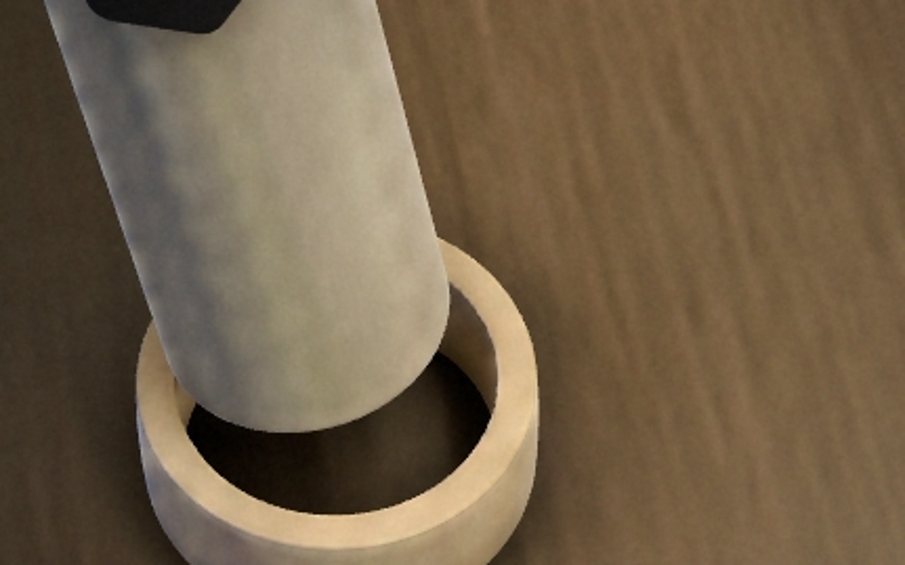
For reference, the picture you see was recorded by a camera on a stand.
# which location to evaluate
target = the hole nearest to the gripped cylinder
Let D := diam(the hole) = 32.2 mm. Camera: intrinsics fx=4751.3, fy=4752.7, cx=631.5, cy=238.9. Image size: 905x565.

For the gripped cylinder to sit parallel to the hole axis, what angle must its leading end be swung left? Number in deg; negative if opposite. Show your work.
Leading end at (307, 317)
30 mm back along its center line: (252, 128)
If it were straight, that would be at (296, 141)
The difference has a component of 43.6 px left
At about 10.5 px/mm, that's 43.6 / 10.5 = 4.2 mm
Its tail end leans asin(4.2 / 30) = 8° that way, so its leading end points right
Answer: 8

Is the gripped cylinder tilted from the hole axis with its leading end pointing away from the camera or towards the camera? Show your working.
If it were straight, the gripped cylinder would be seen about 34° from end-on
It's seen about 39° from end-on
Its tail end leans 39 - 34 = 5° away from the camera, so its leading end points towards the camera
Answer: Towards

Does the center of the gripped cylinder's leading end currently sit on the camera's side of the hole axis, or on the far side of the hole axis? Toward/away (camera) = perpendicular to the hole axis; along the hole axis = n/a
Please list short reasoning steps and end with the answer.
Leading end at (307, 317), hole at (336, 376)
Gap along the axis ≈ 5.2 mm
Pushed straight in, it lands at (309, 346)
Its miss has a component of 31.3 px away from the camera
Scale that way ≈ 8.22 px/mm
Offset = 31.3 / 8.22 = 3.8 mm
Answer: Far side
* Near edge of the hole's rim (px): (344, 514)
